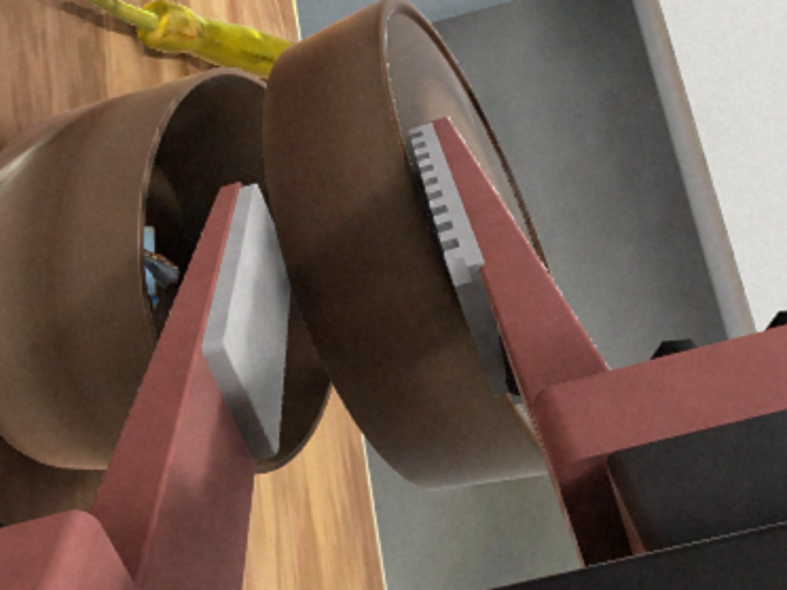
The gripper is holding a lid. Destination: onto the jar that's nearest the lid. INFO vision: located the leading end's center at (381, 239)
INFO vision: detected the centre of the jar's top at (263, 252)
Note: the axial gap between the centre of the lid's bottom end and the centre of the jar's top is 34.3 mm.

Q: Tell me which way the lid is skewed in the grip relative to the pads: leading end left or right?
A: Left

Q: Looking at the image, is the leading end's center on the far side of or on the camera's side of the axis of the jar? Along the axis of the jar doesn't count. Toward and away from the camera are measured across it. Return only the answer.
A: Camera's side

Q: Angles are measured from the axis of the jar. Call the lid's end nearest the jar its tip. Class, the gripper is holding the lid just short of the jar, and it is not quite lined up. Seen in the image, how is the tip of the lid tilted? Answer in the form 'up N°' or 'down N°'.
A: down 9.6°

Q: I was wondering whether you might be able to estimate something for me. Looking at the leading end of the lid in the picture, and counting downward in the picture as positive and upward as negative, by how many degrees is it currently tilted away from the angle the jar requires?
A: +9.6°

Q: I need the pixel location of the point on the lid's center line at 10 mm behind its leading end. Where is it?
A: (421, 225)

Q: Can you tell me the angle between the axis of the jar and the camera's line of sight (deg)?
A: 60.2

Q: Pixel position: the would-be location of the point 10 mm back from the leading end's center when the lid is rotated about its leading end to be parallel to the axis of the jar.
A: (423, 233)

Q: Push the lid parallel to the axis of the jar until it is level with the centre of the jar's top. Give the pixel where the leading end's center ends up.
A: (251, 257)

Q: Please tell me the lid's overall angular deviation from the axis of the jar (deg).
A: 9.6
